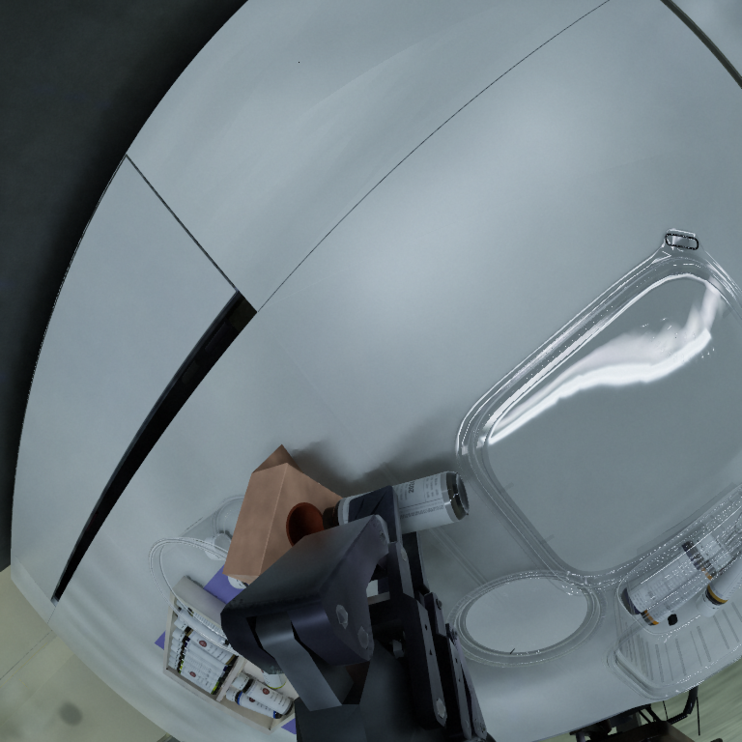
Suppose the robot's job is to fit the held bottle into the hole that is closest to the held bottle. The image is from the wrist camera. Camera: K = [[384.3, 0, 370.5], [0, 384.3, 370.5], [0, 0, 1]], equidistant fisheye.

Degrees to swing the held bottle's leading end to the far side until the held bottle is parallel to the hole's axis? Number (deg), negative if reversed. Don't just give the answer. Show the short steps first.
Leading end at (332, 524)
50 mm back along its center line: (422, 504)
If it were straight, that would be at (413, 510)
The difference has a component of 11.9 px to the far side
At about 1.09 px/mm, that's 11.9 / 1.09 = 10.9 mm
Its tail end leans asin(10.9 / 50) = 13° that way, so its leading end points to the near side
Final answer: 13

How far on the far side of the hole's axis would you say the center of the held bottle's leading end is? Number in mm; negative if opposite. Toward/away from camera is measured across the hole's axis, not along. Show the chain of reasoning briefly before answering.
Leading end at (332, 524), hole at (307, 529)
Gap along the axis ≈ 5.0 mm
Pushed straight in, it lands at (325, 525)
Its miss has a component of 18.4 px to the far side
Scale that way ≈ 1.37 px/mm
Offset = 18.4 / 1.37 = 13.4 mm
Final answer: 13.4

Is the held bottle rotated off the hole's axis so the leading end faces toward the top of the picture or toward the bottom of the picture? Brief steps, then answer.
Leading end at (332, 524)
50 mm back along its center line: (422, 504)
If it were straight, that would be at (413, 510)
The difference has a component of 4.2 px toward the top of the picture
At about 2.13 px/mm, that's 4.2 / 2.13 = 2.0 mm
Its tail end leans asin(2.0 / 50) = 2° that way, so its leading end points toward the bottom of the picture
Final answer: Down

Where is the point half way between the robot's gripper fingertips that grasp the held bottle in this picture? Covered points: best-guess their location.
(387, 519)

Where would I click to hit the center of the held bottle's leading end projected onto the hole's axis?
(314, 528)
